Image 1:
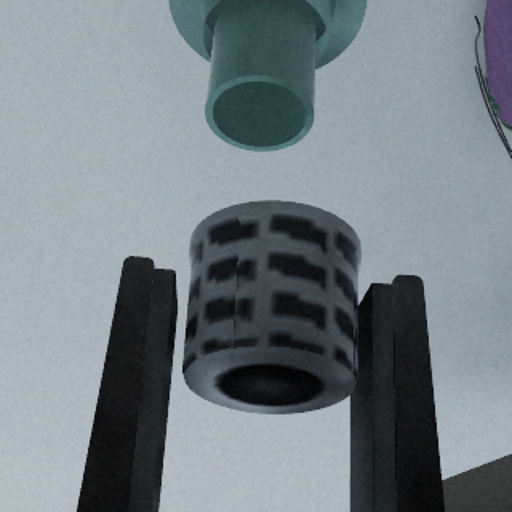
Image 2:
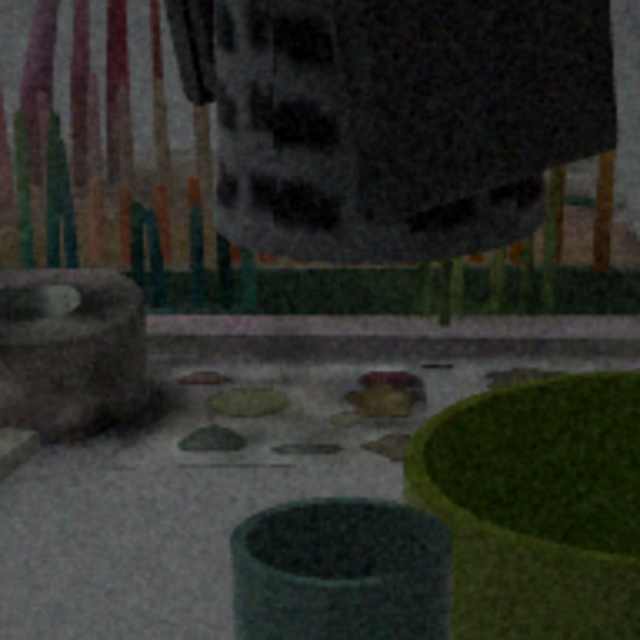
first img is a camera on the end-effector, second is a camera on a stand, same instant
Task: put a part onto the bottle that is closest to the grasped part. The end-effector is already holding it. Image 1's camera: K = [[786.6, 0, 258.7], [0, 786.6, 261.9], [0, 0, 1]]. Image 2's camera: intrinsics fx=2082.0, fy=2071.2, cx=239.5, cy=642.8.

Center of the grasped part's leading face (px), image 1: [275, 250]
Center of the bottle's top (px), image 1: [259, 115]
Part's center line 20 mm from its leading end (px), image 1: [270, 365]
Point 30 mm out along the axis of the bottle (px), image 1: [250, 253]
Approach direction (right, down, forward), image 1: [0.05, -0.84, 0.54]
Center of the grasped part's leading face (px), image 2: [379, 215]
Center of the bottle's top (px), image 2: [340, 539]
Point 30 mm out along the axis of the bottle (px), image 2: [338, 212]
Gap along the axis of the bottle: 0.030 m
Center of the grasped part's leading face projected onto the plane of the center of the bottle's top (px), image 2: [378, 551]
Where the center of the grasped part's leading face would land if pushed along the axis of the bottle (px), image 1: [281, 110]
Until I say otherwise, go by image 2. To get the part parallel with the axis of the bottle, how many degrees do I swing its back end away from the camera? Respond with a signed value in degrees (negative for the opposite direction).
0.7
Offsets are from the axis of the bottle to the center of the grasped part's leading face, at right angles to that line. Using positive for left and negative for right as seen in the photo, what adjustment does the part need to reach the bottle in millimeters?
+3 mm
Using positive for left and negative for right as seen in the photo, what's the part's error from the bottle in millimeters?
-3 mm
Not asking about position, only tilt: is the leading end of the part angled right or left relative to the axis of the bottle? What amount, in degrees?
Right, 0.9 deg
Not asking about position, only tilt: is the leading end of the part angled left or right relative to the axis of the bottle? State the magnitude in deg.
Right, 0.9 deg
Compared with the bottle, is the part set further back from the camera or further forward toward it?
Further forward
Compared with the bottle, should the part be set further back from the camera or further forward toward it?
Further back
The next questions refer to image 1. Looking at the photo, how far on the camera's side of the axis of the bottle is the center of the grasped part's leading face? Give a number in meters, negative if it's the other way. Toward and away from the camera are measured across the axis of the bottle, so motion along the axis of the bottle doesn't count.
0.002
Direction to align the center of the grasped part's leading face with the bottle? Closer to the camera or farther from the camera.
Farther
